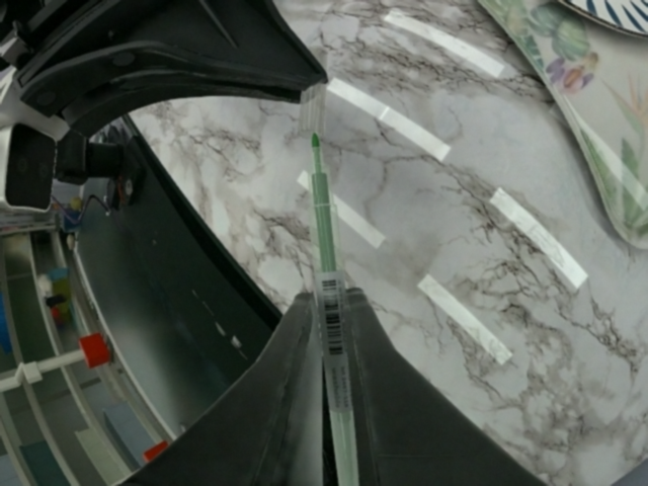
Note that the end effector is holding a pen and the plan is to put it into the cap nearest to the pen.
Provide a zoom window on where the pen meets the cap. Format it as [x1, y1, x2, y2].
[240, 110, 350, 220]
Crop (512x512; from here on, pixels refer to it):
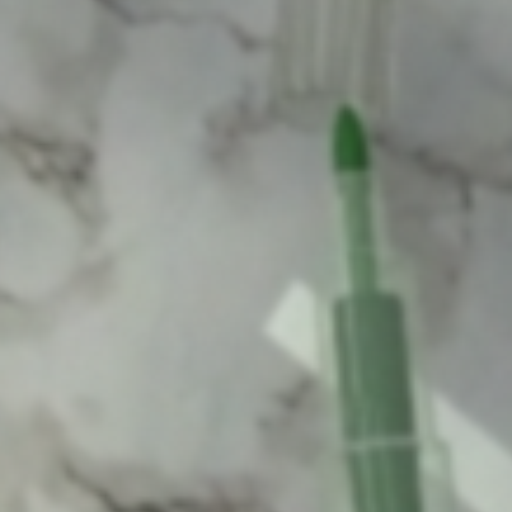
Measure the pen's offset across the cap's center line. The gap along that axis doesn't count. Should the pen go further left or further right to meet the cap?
left
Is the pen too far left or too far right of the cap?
right
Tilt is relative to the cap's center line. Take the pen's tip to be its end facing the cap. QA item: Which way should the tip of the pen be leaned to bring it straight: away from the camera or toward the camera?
The tip should be leaned 5.0° toward the camera.
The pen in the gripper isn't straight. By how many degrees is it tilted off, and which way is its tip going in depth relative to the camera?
5.0°, tip away from the camera
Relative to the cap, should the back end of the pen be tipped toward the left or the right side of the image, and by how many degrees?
Toward the left side, 8.6 degrees
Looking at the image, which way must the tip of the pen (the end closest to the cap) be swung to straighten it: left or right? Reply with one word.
right
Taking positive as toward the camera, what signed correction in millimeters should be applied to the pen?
-9 mm
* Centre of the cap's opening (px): [327, 113]
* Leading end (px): [345, 103]
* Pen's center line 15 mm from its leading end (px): [365, 289]
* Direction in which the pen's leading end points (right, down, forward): [-0.10, -0.99, 0.05]
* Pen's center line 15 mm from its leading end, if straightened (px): [333, 294]
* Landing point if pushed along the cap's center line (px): [347, 75]
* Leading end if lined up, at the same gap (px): [325, 140]
